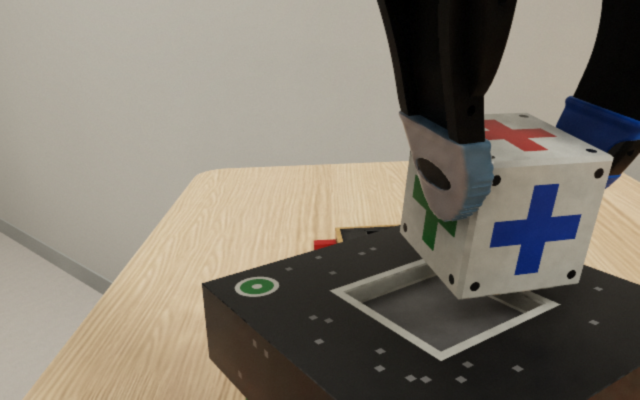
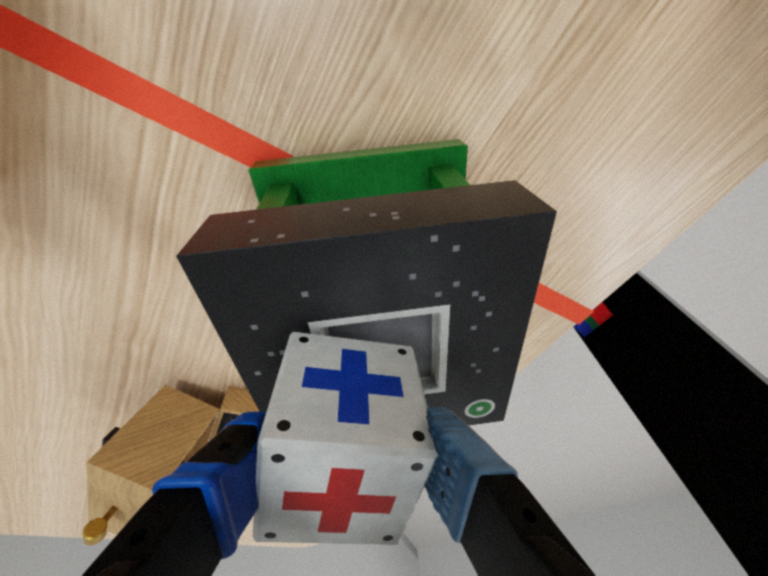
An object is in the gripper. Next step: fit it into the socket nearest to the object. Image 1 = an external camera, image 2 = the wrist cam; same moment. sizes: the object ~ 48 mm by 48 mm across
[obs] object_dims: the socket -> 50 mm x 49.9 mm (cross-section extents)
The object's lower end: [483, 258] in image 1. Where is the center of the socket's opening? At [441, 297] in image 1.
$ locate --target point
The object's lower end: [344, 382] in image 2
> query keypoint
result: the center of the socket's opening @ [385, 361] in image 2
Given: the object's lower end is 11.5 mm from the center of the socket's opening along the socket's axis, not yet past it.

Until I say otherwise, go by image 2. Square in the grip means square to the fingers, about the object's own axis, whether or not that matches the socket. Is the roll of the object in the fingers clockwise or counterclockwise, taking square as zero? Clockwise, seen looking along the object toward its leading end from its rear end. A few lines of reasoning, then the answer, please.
Across its leading end, its midline runs from [286, 376] to [399, 388]
Square in the fingers, that would run from [286, 383] to [401, 382]
So it's rolled about 9° clockwise
Final answer: clockwise

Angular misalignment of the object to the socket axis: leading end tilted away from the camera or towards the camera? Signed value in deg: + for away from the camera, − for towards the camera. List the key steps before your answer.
Leading end at [344, 382]
30 mm back along its center line: [341, 447]
If it were straight, that would be at [344, 454]
The difference has a component of 6.4 px towards the camera
At about 1.51 px/mm, that's 6.4 / 1.51 = 4.2 mm
Its rear end leans asin(4.2 / 30) = 8° that way, so its leading end points away from the camera
Final answer: 8

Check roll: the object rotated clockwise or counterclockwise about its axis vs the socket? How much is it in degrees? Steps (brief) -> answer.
Across its leading end, its midline runs from [286, 376] to [399, 388]
Matched to the socket, that would run from [287, 389] to [401, 375]
So it's rolled about 17° clockwise
Final answer: clockwise, 17 degrees

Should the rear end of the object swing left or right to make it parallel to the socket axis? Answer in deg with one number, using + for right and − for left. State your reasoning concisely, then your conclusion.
Leading end at [344, 382]
30 mm back along its center line: [341, 447]
If it were straight, that would be at [344, 454]
The difference has a component of 1.7 px left
At about 2.95 px/mm, that's 1.7 / 2.95 = 0.6 mm
Its rear end leans asin(0.6 / 30) = 1° that way, so its leading end points right
Final answer: 1

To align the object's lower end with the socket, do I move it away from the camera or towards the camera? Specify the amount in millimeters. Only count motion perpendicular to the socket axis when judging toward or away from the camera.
away, 2.0 mm

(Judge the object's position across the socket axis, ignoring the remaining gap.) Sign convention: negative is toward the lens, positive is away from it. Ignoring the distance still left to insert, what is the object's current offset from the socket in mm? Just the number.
-2.0
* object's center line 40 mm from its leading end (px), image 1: [503, 156]
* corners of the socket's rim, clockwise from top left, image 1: [344, 291], [441, 257], [543, 303], [440, 350]
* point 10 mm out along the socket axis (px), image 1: [441, 272]
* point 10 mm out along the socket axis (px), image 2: [387, 379]
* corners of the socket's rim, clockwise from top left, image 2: [319, 328], [440, 313], [437, 387], [339, 400]
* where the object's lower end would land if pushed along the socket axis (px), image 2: [344, 361]
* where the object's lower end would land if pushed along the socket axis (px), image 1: [481, 286]
